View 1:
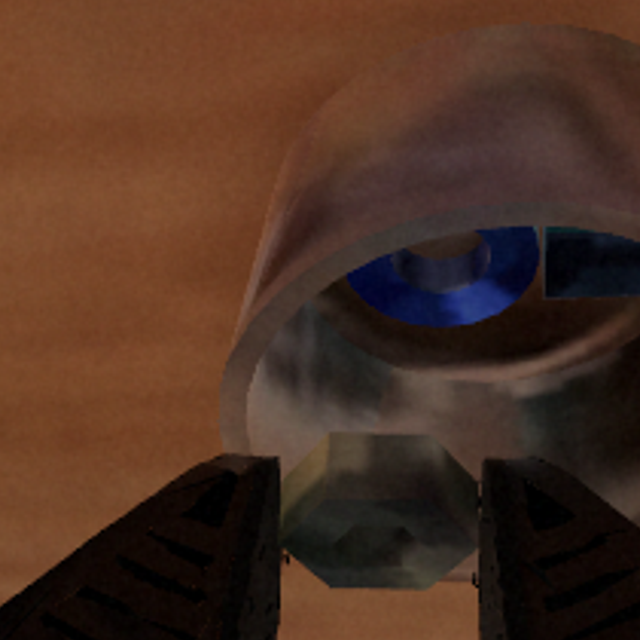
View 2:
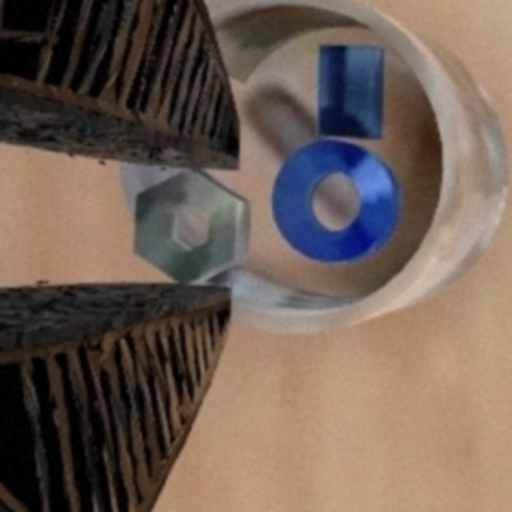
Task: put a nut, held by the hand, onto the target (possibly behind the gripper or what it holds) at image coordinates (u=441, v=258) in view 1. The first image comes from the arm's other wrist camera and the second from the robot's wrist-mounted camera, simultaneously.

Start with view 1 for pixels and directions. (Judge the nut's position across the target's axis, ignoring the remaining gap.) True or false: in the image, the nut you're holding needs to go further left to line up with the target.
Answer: False

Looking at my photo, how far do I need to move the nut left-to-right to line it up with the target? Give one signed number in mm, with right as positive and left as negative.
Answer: +4.7 mm

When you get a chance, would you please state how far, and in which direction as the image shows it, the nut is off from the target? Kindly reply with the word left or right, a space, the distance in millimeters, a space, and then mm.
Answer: left 4.7 mm

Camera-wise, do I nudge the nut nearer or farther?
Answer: farther

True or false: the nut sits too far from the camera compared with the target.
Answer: False

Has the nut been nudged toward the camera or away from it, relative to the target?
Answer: Toward it

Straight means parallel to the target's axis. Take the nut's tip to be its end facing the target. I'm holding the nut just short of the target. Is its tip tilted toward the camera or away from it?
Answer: Toward the camera.

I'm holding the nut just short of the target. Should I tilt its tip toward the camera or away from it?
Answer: Away from the camera.

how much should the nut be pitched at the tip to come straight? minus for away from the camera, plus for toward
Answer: -5°
